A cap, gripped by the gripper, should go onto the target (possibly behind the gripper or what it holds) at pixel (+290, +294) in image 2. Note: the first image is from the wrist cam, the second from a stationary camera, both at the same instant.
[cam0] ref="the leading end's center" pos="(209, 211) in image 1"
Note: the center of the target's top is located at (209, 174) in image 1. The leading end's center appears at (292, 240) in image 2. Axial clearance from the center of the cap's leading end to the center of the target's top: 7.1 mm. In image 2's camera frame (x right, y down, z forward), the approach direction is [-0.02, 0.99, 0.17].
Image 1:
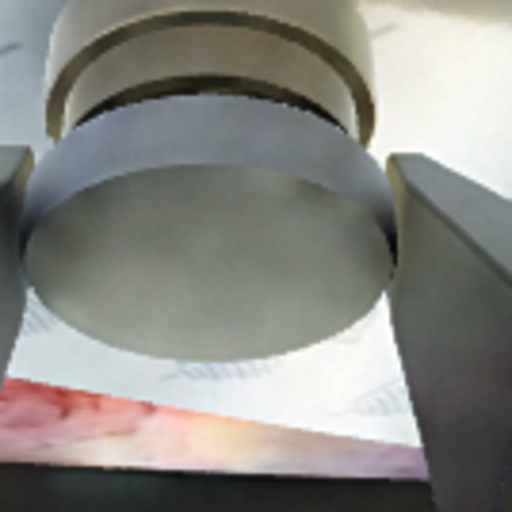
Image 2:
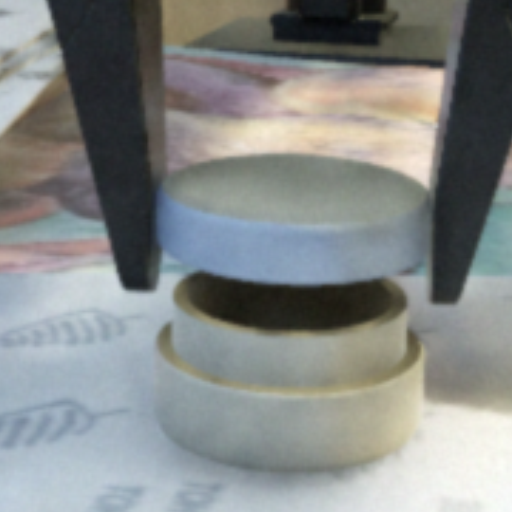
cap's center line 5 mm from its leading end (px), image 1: (208, 250)
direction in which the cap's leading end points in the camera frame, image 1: [0.04, -0.78, 0.62]
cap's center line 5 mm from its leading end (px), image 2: (293, 207)
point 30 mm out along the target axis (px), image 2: (295, 88)
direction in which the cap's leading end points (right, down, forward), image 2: [-0.03, 0.98, 0.18]
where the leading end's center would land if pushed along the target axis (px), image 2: (291, 287)
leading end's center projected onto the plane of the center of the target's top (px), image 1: (210, 158)
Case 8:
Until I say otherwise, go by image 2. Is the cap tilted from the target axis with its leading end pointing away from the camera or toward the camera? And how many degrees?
away, 1°
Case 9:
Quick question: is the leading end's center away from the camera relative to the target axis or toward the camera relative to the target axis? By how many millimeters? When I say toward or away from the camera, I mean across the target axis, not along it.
away, 2.9 mm
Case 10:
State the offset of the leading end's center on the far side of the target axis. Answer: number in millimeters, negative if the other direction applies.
2.9
